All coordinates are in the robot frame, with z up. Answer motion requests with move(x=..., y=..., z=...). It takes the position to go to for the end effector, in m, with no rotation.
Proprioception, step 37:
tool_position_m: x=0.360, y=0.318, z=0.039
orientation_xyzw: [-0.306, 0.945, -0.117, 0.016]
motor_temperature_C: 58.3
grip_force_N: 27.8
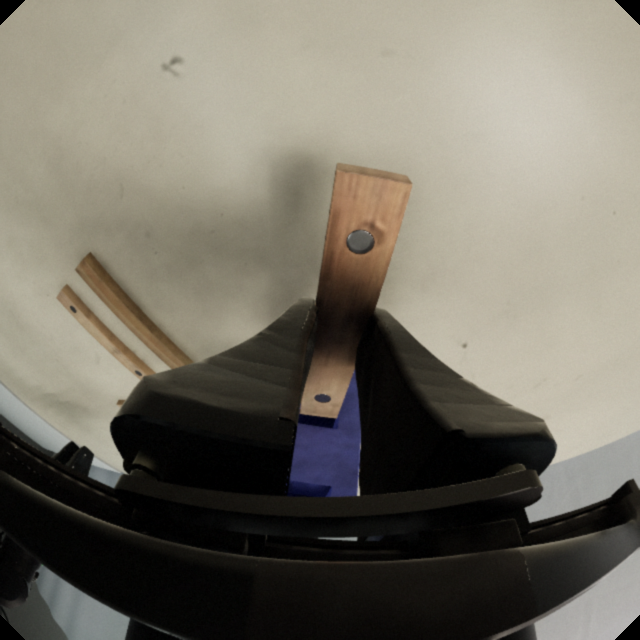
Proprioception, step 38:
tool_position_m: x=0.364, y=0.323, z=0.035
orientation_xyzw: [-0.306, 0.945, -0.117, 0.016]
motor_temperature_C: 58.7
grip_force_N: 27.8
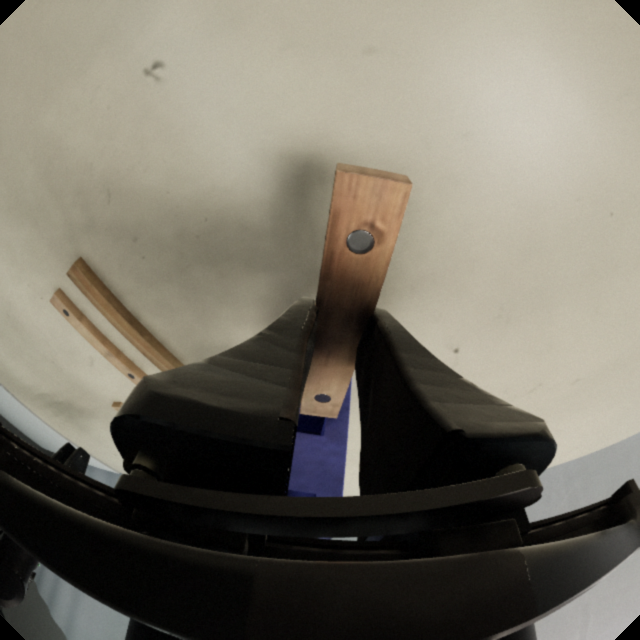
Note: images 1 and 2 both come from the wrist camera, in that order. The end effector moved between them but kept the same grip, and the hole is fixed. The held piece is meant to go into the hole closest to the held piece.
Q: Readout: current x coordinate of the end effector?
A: 0.364 m
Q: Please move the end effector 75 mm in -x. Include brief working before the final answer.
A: Now at x=0.364, y=0.323, z=0.035
Move by x=-0.075, y=0.000, z=0.000
x: 0.364 - 0.075 = 0.289
y: 0.323 + 0.000 = 0.323
z: 0.035 + 0.000 = 0.035
So: move(x=0.289, y=0.323, z=0.035)
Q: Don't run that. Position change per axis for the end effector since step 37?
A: x=0.004, y=0.005, z=-0.004
